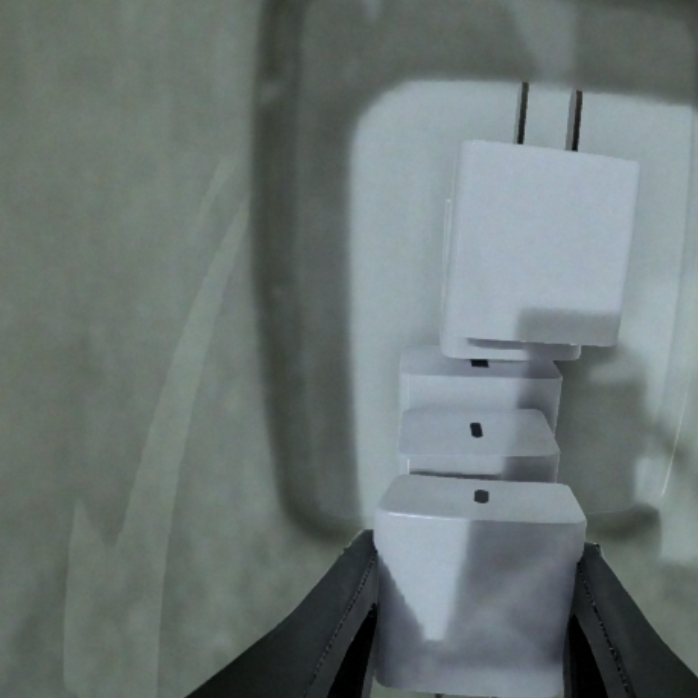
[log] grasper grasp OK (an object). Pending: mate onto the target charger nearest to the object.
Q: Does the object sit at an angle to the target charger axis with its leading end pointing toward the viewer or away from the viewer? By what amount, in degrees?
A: 18° away
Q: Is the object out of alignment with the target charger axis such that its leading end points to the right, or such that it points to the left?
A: Right
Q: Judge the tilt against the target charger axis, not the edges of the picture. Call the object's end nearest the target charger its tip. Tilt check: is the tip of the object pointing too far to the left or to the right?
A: right
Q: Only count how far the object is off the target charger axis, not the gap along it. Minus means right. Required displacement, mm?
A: -1.1 mm
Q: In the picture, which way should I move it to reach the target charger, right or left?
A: right
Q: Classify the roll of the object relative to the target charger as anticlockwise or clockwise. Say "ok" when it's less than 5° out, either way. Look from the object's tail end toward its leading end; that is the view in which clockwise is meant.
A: ok
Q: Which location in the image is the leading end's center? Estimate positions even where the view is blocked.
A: [476, 561]
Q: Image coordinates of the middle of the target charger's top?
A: [476, 525]
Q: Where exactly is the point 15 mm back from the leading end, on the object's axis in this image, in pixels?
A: [474, 591]
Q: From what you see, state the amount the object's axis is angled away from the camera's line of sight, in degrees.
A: 26
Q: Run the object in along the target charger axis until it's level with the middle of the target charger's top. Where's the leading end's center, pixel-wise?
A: [472, 527]
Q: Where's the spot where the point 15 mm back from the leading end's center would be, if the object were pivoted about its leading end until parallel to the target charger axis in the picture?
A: [482, 607]
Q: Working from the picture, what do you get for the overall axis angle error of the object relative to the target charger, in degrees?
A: 19
